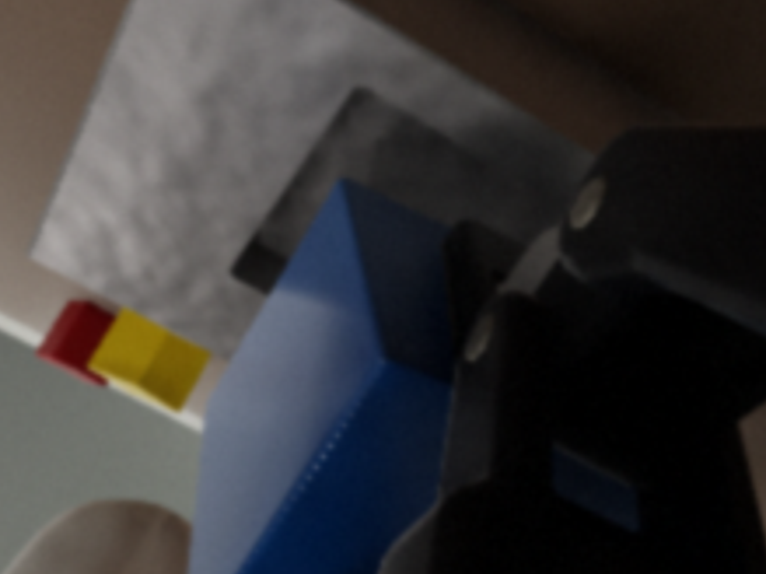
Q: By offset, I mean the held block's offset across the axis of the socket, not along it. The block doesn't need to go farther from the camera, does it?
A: No, it doesn't.
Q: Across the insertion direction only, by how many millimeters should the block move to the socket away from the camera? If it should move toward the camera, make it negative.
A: -8 mm
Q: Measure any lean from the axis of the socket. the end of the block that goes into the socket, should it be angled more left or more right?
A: right
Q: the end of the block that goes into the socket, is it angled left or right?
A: left
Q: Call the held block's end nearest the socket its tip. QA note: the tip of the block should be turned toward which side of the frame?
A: Right
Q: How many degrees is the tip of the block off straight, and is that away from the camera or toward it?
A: 17°, away from the camera
